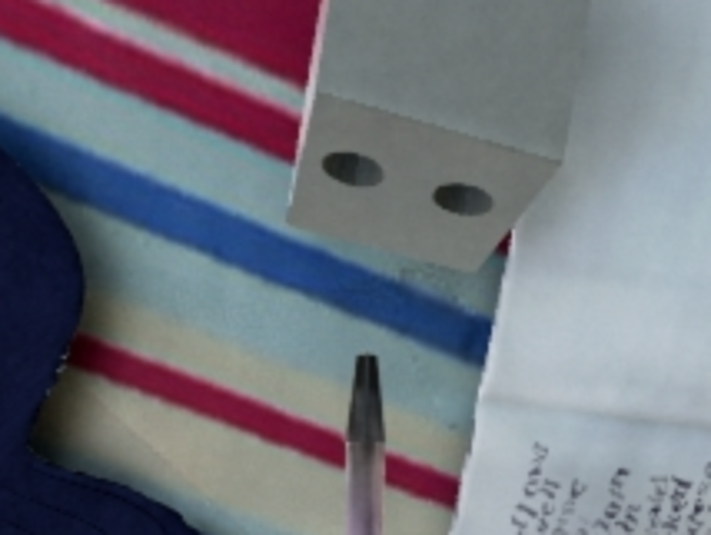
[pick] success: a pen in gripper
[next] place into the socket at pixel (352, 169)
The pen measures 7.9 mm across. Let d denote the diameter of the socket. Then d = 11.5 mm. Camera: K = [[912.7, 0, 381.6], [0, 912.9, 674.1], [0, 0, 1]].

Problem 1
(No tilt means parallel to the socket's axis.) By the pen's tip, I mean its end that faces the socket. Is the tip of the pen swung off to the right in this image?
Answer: No.
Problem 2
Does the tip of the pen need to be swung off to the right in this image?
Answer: Yes.
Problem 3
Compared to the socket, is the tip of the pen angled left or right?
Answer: Left.
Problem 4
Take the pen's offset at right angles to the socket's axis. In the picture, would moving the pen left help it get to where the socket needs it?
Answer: Yes
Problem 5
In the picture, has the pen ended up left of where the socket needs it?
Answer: No
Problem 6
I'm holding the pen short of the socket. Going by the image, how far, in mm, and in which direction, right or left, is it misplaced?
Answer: 7.9 mm, right
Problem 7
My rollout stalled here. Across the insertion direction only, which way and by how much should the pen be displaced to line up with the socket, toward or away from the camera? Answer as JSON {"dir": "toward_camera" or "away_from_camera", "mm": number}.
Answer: {"dir": "toward_camera", "mm": 6.2}
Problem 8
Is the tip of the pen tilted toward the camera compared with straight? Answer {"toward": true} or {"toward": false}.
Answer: {"toward": true}
